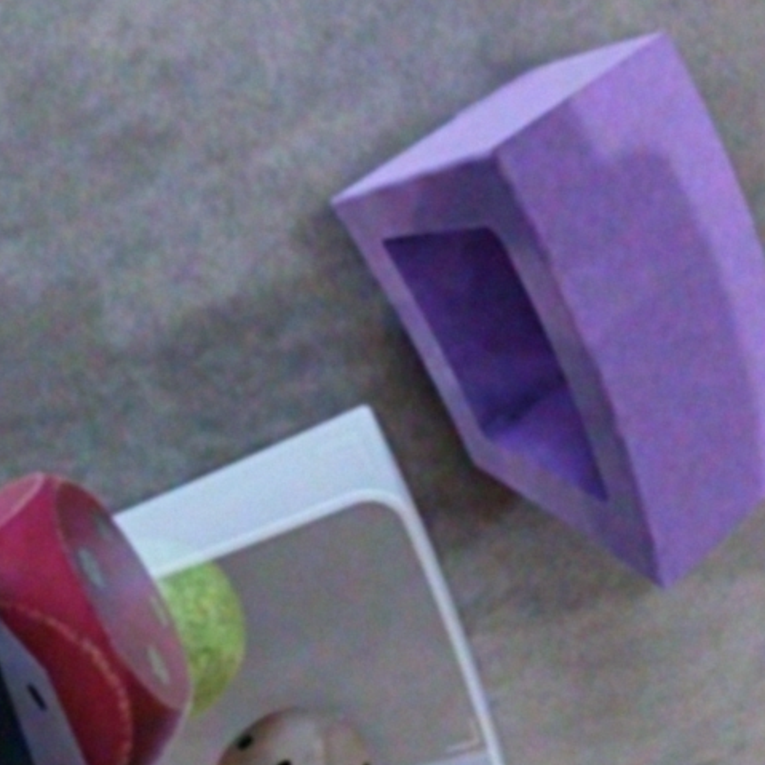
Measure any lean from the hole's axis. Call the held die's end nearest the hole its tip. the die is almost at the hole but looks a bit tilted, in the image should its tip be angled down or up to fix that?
its tip should be angled up.
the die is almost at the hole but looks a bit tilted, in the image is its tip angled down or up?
its tip is angled down.
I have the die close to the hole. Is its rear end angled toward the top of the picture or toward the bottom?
Top
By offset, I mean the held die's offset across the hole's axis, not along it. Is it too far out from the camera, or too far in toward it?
Too far in toward the camera, 16.6 mm.
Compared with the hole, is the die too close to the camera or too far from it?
Too close
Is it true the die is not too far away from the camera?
Yes
